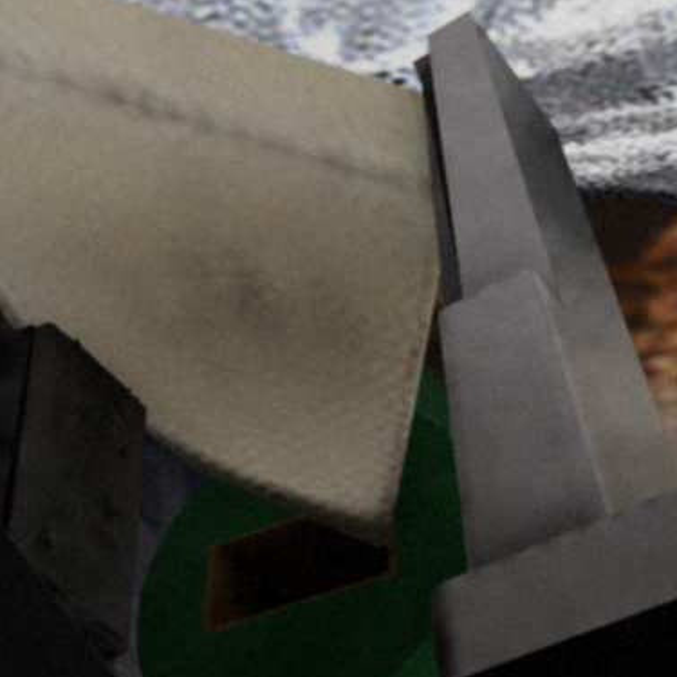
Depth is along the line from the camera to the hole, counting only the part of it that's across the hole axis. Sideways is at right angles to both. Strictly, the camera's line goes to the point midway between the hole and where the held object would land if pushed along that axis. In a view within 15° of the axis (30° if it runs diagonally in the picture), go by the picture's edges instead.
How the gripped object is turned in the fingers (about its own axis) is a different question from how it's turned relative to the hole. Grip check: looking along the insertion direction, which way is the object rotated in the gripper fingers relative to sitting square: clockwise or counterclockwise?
Clockwise
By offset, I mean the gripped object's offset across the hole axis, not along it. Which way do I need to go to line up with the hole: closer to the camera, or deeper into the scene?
Deeper into the scene.
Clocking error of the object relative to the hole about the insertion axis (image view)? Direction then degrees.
CW 9 deg
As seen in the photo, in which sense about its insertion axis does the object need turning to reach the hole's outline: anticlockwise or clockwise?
anticlockwise
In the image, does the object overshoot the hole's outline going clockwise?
Yes.
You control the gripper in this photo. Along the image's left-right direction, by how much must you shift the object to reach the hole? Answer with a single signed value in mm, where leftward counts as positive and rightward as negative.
+12.2 mm
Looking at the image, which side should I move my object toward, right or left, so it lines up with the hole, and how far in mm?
Left, 12.2 mm
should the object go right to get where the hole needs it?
no
